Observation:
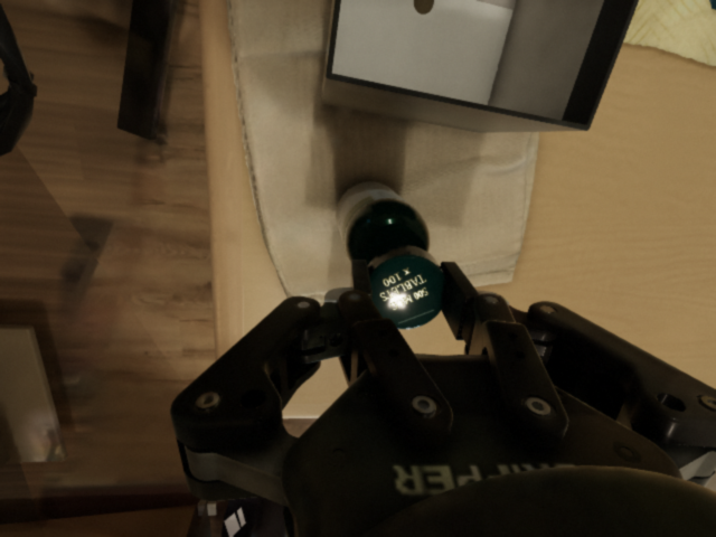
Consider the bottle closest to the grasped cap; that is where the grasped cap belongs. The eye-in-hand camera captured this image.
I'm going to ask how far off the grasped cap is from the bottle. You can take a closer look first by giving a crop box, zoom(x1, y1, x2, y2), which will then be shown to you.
zoom(320, 170, 490, 340)
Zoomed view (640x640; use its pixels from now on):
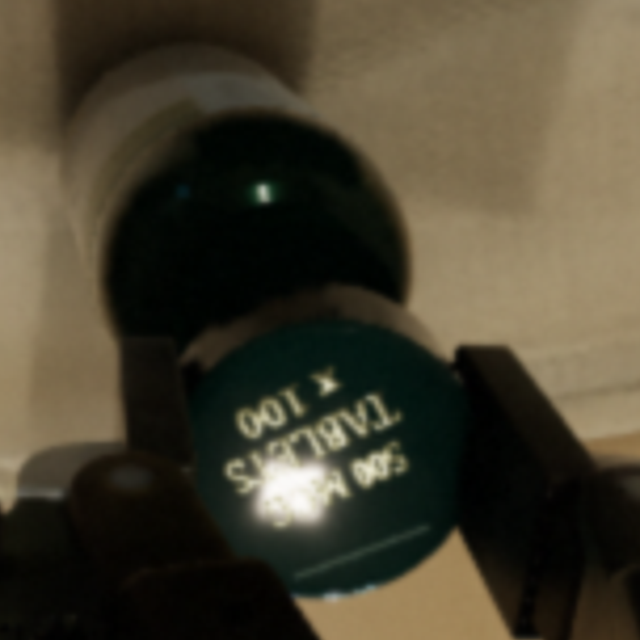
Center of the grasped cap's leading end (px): [310, 421]
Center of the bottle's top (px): [293, 329]
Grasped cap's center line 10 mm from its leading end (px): [320, 455]
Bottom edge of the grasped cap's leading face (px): [302, 548]
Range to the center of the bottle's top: 17.6 cm
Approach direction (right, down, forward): [-0.12, -0.37, 0.92]
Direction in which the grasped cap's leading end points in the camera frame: [0.00, -0.40, 0.91]
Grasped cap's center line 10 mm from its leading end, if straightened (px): [329, 453]
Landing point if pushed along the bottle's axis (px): [297, 399]
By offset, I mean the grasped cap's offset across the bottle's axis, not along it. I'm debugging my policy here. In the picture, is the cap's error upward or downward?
Downward
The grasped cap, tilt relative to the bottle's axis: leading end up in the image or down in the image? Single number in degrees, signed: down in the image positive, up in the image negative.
-2
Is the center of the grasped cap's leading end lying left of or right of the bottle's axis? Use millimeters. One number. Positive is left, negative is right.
-1.0
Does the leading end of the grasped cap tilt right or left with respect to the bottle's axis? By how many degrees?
Right, 7°
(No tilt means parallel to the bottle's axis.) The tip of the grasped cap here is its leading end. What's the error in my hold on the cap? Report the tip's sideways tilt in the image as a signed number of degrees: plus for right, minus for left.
7°
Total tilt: 7°
